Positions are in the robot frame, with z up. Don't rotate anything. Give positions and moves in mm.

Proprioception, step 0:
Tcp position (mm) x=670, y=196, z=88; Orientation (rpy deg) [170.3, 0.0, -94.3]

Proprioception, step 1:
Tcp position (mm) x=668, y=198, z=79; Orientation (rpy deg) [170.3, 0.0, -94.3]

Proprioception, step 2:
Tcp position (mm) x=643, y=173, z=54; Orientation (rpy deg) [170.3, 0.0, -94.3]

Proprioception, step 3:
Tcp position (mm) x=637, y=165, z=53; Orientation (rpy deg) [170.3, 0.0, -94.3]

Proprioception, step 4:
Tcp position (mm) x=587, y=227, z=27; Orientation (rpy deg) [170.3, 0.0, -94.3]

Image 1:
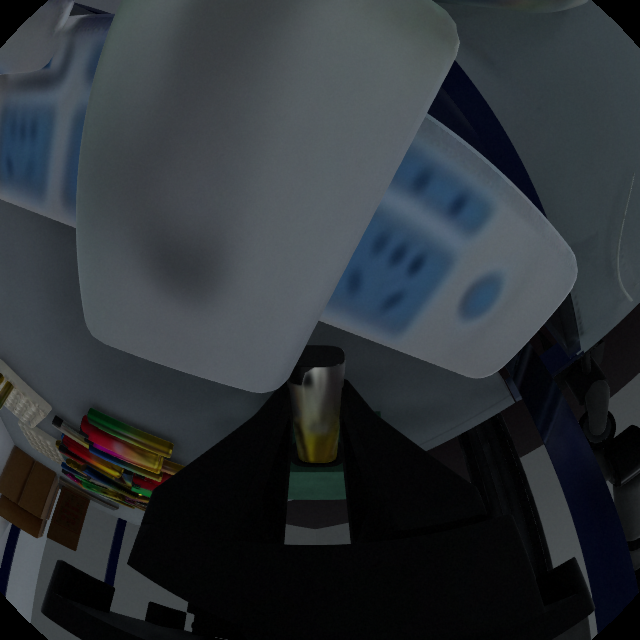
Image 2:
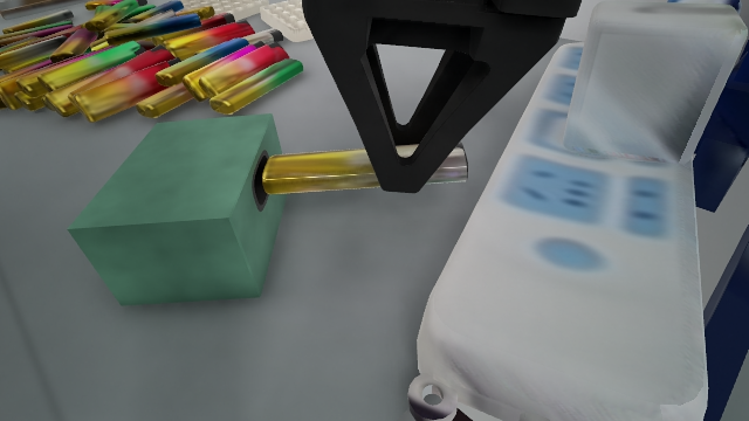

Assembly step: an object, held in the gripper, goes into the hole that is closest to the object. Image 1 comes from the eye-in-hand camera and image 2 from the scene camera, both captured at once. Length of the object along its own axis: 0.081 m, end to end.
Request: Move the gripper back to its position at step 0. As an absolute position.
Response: x=670, y=196, z=88

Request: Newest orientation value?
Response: [170.3, 0.0, -94.3]

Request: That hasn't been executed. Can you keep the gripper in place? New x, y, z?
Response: x=587, y=227, z=27
